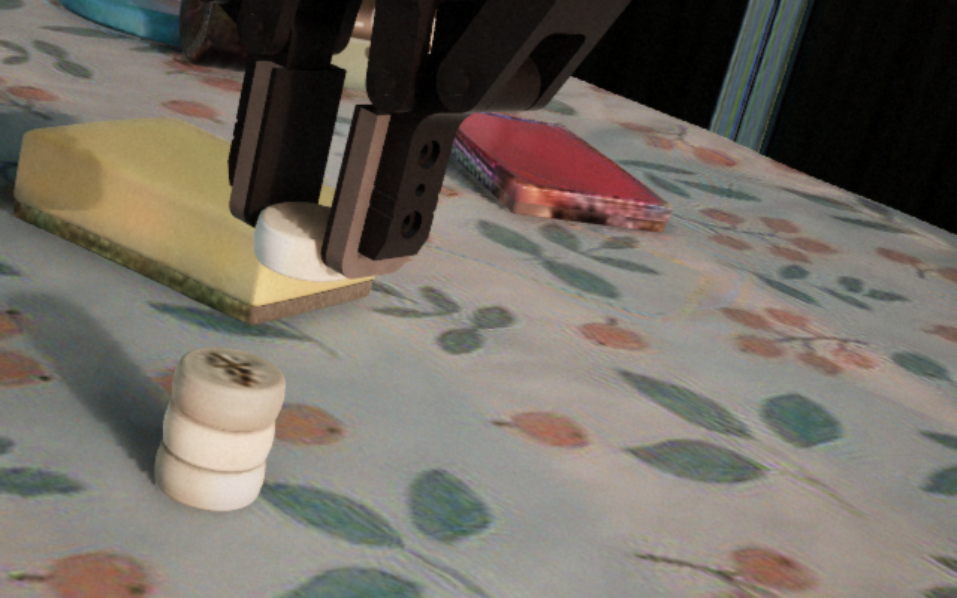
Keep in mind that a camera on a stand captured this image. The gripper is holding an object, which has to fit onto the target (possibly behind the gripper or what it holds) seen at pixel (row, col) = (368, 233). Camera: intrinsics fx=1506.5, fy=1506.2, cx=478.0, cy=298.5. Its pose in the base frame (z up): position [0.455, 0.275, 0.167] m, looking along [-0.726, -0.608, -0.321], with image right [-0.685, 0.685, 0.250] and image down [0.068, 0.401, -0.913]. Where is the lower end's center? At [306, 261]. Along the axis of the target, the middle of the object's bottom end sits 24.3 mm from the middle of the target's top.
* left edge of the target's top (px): [179, 356]
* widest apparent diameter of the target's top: 107 px
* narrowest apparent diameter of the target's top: 42 px
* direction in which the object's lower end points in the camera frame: [-0.19, 0.90, 0.40]
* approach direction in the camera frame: [-0.25, 0.91, 0.32]
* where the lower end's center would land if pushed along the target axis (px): [283, 358]
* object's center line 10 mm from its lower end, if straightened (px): [315, 220]

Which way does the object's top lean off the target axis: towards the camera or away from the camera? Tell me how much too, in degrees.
towards, 4 degrees

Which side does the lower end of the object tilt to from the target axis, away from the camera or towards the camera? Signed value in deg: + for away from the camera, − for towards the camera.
4

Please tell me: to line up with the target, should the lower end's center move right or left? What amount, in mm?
left, 10.6 mm

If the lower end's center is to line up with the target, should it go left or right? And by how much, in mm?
left, 10.6 mm

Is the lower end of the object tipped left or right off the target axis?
right

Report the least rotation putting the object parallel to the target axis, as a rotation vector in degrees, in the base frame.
[1, -5, 0]

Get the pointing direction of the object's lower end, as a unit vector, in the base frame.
[-0.09, -0.01, -1.00]

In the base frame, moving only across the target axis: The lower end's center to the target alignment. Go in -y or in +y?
+y

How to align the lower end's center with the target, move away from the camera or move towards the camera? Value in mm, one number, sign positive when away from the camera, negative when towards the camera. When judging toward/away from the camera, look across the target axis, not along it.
-11.5

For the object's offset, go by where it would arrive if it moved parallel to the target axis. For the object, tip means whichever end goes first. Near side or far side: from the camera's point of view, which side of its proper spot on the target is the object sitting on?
Far side

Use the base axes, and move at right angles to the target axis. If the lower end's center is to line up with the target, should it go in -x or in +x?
+x
